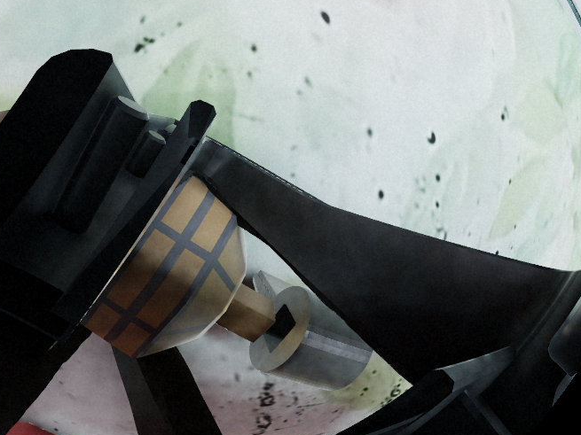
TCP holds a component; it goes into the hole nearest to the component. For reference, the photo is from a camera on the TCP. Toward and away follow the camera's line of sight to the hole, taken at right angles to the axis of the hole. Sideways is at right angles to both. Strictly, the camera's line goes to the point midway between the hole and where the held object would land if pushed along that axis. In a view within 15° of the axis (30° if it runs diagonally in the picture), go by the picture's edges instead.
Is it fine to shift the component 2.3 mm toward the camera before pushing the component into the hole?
Not yet. Tilt the component's rear end 5° down in the image and 6° toward the camera, pivoting on its leading end. Twist it 9° counterclockwise, as seen from its rear end. Then make that move, and slide it straight in.

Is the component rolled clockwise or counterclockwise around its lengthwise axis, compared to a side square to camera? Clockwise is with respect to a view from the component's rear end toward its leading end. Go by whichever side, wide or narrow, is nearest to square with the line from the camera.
clockwise
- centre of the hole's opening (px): (278, 327)
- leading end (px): (264, 322)
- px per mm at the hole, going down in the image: 5.1
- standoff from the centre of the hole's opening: 2.0 mm
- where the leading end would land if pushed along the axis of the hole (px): (272, 325)
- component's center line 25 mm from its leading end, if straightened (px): (152, 268)
